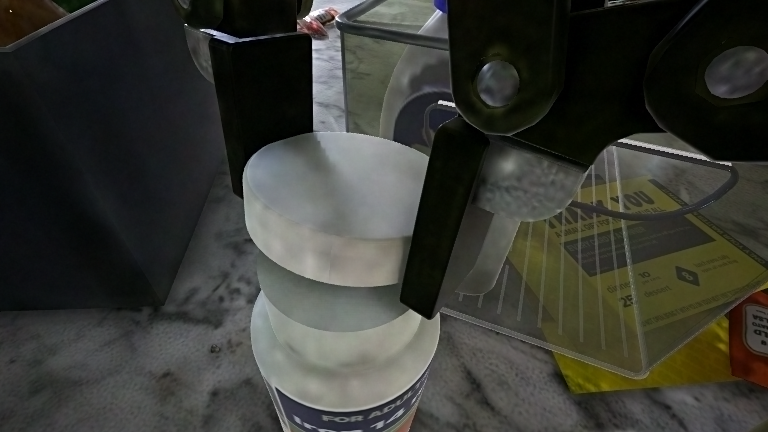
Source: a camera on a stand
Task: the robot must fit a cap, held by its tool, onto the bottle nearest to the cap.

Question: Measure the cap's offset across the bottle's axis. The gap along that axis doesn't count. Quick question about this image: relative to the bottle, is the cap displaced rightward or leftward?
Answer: It's displaced rightward.

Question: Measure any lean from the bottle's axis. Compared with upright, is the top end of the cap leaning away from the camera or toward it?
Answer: away

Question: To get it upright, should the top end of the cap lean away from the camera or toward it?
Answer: toward

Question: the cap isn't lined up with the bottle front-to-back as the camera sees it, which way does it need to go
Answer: forward, toward the camera

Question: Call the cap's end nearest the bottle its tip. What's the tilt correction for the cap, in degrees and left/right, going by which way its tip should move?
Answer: 6.2° right

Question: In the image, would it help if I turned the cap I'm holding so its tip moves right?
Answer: Yes

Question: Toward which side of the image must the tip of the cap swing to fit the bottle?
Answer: Right
